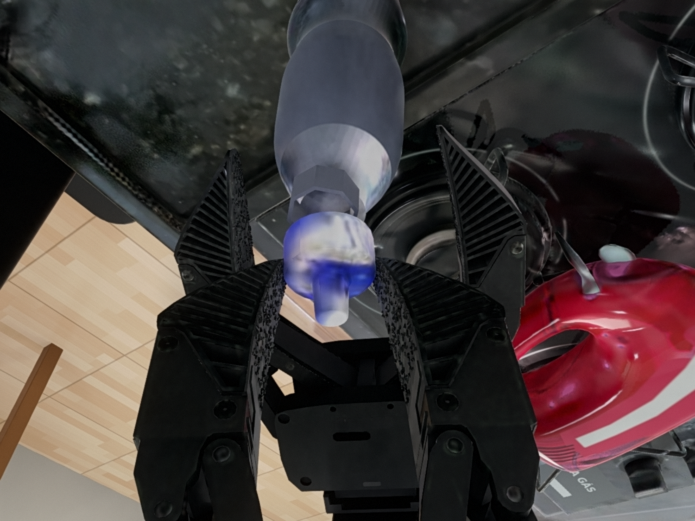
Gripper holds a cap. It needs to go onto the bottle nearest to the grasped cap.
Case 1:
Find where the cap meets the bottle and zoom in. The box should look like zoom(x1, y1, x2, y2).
zoom(230, 170, 430, 370)
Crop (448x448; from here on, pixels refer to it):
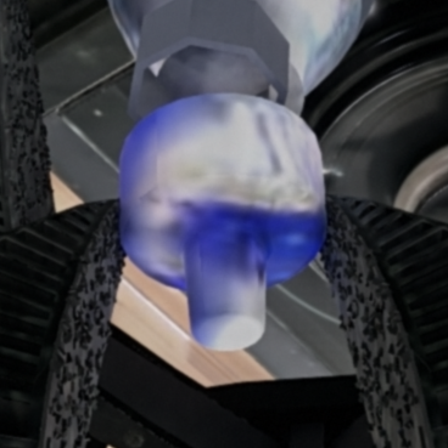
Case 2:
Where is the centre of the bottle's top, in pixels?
(206, 102)
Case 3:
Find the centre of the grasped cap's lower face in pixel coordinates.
(220, 159)
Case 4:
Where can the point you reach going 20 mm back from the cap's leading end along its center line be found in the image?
(225, 267)
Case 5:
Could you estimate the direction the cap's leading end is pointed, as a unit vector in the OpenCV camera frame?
[-0.05, -0.78, 0.63]
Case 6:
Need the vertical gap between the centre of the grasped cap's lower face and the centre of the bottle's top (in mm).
6.4
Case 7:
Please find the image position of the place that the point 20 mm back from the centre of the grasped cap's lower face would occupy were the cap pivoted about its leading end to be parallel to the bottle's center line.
(212, 254)
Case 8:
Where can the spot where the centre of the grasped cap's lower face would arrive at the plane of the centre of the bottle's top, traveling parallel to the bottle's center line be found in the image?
(222, 131)
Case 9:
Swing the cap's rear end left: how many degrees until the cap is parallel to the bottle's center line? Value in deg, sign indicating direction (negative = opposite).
+6
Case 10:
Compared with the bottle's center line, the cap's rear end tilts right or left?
right
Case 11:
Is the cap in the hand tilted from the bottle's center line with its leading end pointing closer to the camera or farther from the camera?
closer
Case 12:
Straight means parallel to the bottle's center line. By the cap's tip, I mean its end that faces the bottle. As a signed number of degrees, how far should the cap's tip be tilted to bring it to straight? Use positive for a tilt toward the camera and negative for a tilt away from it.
-8°
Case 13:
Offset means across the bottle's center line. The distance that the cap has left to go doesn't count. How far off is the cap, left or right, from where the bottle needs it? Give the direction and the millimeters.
2.9 mm right
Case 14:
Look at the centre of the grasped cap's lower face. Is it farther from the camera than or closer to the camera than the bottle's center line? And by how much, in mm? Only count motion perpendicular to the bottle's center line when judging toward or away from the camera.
5.4 mm farther
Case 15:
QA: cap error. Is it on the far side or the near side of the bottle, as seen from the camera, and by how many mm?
Far side, 5.4 mm
